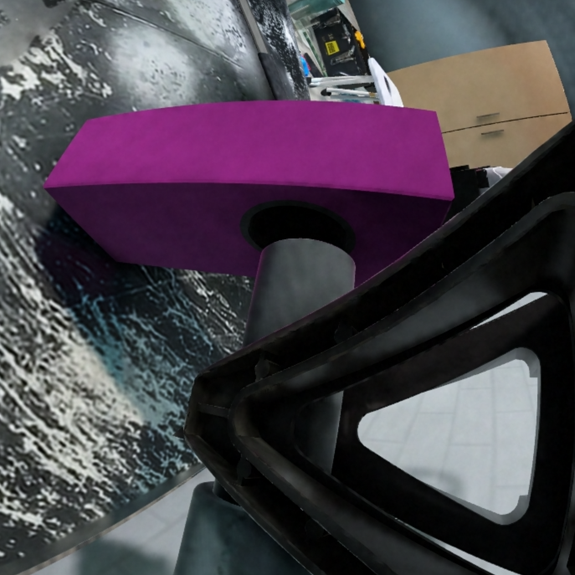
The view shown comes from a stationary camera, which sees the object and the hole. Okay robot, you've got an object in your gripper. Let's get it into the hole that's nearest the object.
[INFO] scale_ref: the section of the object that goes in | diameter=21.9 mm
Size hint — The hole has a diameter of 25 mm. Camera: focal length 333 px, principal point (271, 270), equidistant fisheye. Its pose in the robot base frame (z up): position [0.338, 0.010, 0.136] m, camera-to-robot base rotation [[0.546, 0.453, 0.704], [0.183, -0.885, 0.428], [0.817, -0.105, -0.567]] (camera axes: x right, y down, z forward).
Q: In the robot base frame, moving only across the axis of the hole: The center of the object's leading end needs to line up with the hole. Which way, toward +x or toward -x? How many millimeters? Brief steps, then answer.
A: Move to the right ≈ -3.5 mm, along [0.55, 0.00, 0.83]
Move away from the viewer ≈ 2.2 mm, along [0.83, 0.00, -0.55]
x: -3.5 × 0.55 + 2.2 × 0.83 = -0.1 mm
Final answer: -x, 0.1 mm
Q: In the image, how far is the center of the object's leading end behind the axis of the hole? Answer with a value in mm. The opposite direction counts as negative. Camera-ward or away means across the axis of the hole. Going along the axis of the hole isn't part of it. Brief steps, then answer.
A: Leading end at (307, 262), hole at (297, 237)
Gap along the axis ≈ 7.8 mm
Pushed straight in, it lands at (312, 234)
Its miss has a component of 4.9 px toward the viewer
Scale that way ≈ 2.18 px/mm
Offset = 4.9 / 2.18 = 2.2 mm
Final answer: -2.2
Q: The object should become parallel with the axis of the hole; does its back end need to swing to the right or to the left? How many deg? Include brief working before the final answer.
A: Leading end at (307, 262)
50 mm back along its center line: (270, 490)
If it were straight, that would be at (267, 490)
The difference has a component of 3.0 px to the right
At about 5.14 px/mm, that's 3.0 / 5.14 = 0.6 mm
Its back end leans asin(0.6 / 50) = 1° that way, so its leading end points to the left
Final answer: Left, 1°
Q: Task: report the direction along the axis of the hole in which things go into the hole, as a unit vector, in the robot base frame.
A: [0.00, 1.00, 0.00]
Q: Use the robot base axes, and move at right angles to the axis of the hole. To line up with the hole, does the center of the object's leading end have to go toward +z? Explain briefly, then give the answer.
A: Move to the right ≈ -3.5 mm, along [0.55, 0.00, 0.83]
Move away from the viewer ≈ 2.2 mm, along [0.83, 0.00, -0.55]
z: -3.5 × 0.83 + 2.2 × -0.55 = -4.1 mm
Final answer: No
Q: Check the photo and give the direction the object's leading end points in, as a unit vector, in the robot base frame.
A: [-0.01, 1.00, -0.01]
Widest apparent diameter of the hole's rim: 101 px
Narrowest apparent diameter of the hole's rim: 54 px
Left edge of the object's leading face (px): (261, 255)
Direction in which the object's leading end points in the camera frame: [0.17, -0.89, 0.42]
